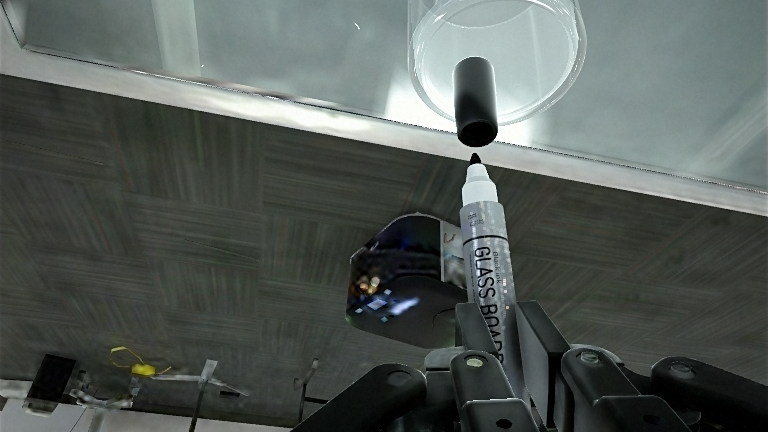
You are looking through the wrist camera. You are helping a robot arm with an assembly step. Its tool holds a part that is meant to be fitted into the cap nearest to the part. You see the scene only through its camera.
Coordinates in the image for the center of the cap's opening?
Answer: (477, 134)

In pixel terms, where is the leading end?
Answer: (474, 153)

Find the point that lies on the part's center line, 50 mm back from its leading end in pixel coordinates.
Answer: (489, 278)

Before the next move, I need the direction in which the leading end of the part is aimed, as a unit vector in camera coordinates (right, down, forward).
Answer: [-0.03, -0.91, 0.42]

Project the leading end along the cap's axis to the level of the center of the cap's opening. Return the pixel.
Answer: (473, 131)

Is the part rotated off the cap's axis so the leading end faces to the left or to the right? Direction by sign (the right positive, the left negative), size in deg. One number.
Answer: -2

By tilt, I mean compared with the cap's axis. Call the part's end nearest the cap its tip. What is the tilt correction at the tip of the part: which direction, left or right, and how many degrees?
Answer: Right, 2°

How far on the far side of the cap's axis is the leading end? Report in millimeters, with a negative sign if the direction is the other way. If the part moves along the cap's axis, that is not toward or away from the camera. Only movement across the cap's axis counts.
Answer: -1.6

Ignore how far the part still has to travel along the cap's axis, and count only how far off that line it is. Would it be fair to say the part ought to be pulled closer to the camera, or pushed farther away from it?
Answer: pushed

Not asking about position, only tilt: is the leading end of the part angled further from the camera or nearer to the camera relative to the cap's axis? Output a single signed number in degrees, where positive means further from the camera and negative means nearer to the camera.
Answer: -11

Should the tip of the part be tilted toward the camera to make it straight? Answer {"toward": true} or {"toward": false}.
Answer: {"toward": false}
